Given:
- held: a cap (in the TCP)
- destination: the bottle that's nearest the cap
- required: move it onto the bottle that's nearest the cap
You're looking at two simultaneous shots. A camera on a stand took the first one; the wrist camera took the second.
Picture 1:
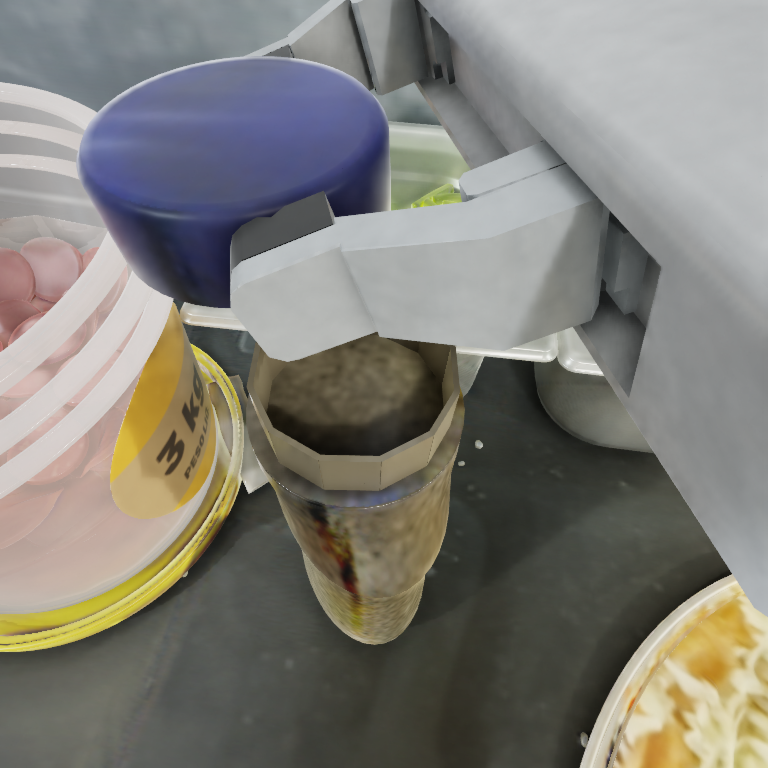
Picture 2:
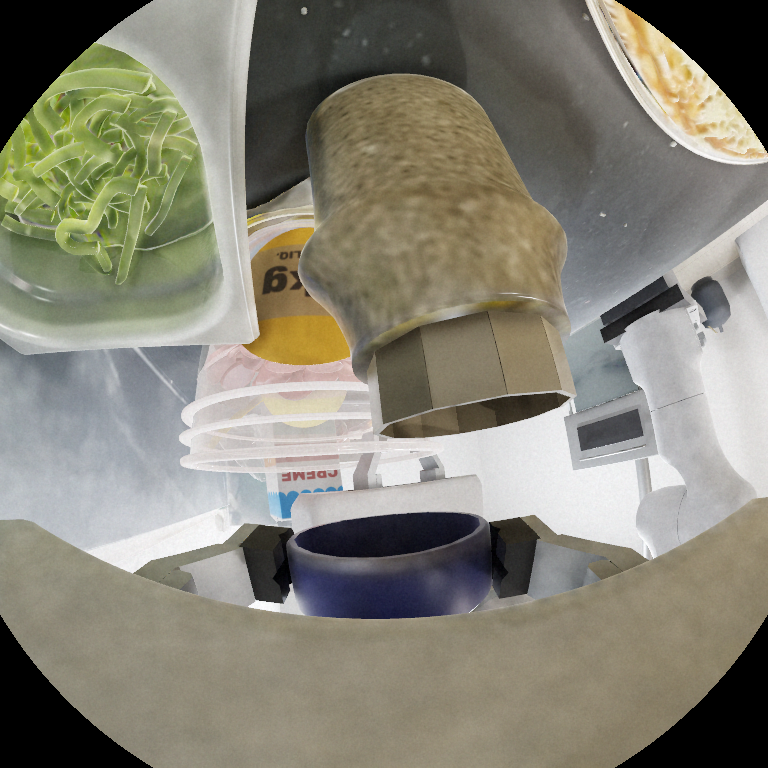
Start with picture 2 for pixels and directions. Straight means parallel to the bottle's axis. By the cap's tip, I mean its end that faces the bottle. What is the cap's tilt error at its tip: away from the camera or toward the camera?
The tip is off by 2° toward the camera.
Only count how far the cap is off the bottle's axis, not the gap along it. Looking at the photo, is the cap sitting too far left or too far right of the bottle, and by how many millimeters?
Too far left, 26.9 mm
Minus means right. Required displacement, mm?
-26.9 mm
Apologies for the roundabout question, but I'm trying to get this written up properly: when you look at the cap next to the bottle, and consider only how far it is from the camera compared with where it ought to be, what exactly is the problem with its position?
It's too far from the camera
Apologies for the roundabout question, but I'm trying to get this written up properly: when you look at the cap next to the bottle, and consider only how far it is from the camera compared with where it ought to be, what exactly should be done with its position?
Move it closer to the camera
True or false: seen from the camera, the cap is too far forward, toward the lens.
False
